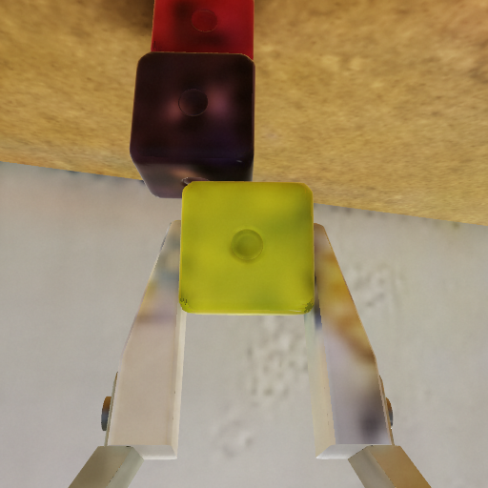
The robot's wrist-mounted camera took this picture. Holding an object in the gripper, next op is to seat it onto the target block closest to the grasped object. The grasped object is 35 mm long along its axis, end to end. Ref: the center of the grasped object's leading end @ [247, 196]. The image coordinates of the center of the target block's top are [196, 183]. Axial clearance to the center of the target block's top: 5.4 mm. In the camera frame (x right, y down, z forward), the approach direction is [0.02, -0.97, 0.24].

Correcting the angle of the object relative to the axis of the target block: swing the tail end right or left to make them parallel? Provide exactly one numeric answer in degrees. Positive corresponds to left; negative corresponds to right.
1

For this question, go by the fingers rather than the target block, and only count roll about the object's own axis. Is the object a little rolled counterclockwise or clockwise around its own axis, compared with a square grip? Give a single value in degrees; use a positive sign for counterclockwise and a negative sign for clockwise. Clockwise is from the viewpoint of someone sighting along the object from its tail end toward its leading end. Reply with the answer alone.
3

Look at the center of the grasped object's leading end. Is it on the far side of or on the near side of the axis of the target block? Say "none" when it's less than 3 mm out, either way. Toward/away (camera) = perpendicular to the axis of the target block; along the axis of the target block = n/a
near side

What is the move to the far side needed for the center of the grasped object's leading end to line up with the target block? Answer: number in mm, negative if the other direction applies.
4.6

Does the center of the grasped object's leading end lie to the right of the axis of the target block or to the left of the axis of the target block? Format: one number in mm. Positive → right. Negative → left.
15.9

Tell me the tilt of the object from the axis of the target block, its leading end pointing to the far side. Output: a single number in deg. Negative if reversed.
-4
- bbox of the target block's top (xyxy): [128, 159, 251, 202]
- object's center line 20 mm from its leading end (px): [246, 261]
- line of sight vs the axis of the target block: 69 deg
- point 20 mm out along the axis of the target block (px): [193, 244]
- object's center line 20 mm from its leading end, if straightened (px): [245, 261]
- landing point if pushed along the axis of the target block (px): [247, 180]
